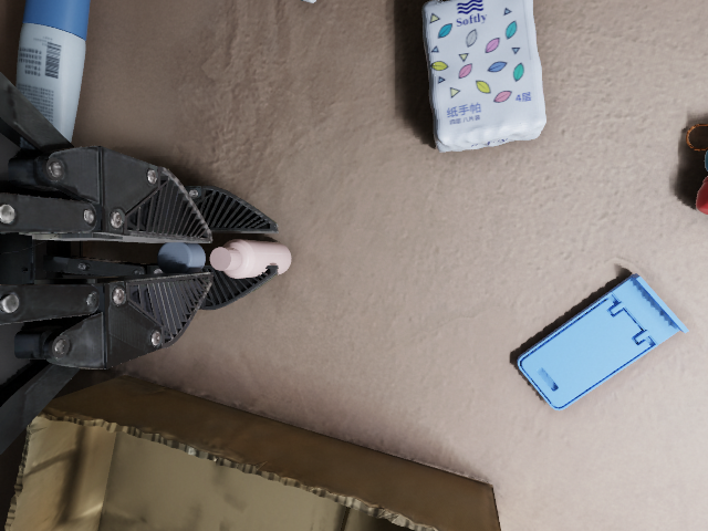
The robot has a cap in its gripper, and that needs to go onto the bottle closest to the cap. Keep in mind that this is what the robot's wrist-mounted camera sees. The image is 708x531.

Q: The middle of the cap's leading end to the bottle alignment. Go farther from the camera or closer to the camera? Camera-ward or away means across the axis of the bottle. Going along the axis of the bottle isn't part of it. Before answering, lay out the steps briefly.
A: Leading end at [189, 258], bottle at [220, 258]
Gap along the axis ≈ 21.7 mm
Pushed straight on, it lands at [215, 258]
Its miss has a component of 4.7 px farther from the camera
Scale that way ≈ 1.84 px/mm
Offset = 4.7 / 1.84 = 2.6 mm
Answer: Closer
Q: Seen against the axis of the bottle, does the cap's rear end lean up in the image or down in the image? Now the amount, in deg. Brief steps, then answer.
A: Leading end at [189, 258]
10 mm back along its center line: [179, 258]
If it were straight, that would be at [176, 258]
The difference has a component of 0.2 px down in the image
At about 2.37 px/mm, that's 0.2 / 2.37 = 0.1 mm
Its rear end leans asin(0.1 / 10) = 1° that way, so its leading end points up in the image
Answer: 1 degree down
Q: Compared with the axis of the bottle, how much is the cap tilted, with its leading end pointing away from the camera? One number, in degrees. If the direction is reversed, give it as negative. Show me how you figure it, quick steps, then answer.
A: If it were straight, the cap would be seen about 33° from end-on
It's seen about 25° from end-on
Its rear end leans 33 - 25 = 8° closer to the camera, so its leading end points farther from the camera
Answer: +8
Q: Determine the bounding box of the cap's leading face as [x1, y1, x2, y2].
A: [173, 241, 206, 275]
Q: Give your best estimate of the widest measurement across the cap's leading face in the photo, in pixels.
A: 34
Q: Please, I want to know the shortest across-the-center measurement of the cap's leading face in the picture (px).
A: 33
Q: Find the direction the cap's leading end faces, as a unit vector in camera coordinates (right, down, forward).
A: [0.08, -0.02, 1.00]
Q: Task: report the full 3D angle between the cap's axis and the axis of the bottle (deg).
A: 9
